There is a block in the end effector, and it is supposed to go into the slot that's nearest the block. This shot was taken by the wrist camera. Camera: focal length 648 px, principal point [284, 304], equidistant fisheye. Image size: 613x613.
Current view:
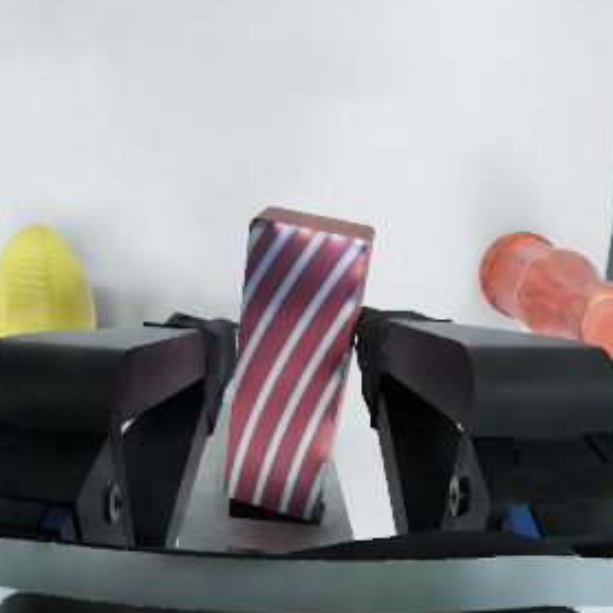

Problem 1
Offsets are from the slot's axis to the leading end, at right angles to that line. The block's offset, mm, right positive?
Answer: -1.7 mm

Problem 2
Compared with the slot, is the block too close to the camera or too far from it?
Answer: Too far

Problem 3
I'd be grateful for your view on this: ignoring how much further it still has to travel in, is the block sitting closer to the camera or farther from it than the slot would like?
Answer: farther

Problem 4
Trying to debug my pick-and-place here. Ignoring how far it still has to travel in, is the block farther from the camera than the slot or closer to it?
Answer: Farther

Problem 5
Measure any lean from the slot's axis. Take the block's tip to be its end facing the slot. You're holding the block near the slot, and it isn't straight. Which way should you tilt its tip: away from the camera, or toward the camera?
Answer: toward

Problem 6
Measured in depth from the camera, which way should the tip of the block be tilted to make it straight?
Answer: Toward the camera

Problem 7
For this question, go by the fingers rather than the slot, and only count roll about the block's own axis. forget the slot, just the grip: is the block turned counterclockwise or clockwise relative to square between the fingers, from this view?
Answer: clockwise

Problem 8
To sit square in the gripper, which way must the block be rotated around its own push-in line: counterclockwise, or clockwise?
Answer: It must be rotated counterclockwise, by 14 degrees.

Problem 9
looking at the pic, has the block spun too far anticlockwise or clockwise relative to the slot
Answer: clockwise

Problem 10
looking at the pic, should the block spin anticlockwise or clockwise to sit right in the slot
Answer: anticlockwise
